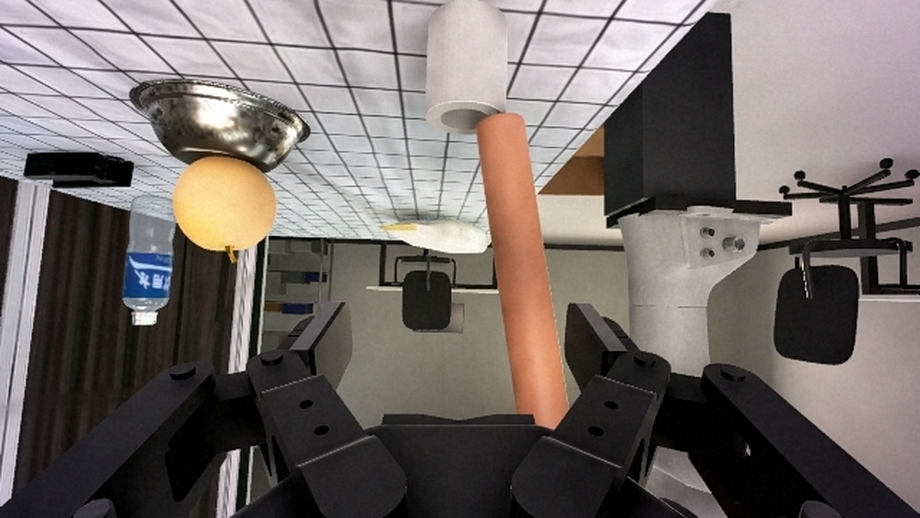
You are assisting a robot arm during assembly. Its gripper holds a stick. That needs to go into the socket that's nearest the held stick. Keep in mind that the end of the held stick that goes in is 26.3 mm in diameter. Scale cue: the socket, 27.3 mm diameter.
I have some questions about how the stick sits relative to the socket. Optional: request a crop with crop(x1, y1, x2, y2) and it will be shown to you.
crop(350, 100, 620, 370)
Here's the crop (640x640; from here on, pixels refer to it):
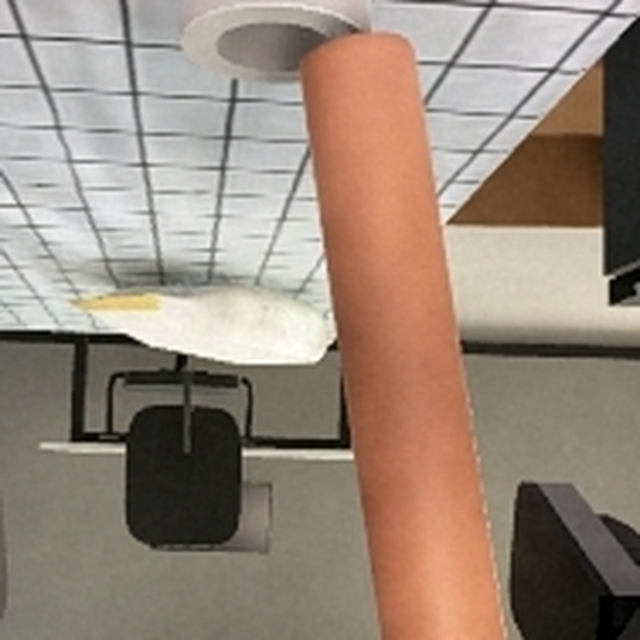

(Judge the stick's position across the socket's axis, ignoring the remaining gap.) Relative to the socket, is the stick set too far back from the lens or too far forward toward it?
Too far forward toward the lens, 4.0 mm.

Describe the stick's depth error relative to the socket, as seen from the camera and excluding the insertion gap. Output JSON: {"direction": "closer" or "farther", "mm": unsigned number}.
{"direction": "closer", "mm": 4.0}

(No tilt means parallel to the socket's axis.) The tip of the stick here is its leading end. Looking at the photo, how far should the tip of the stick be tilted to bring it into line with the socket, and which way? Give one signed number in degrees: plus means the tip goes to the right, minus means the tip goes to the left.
10°
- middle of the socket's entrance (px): [274, 48]
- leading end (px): [355, 53]
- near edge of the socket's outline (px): [273, 22]
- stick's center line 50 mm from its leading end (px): [389, 274]
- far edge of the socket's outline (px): [276, 71]
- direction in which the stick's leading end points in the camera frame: [-0.14, -0.99, 0.07]
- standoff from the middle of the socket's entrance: 2.7 mm
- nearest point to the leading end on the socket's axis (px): [274, 59]
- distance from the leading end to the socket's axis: 18.5 mm
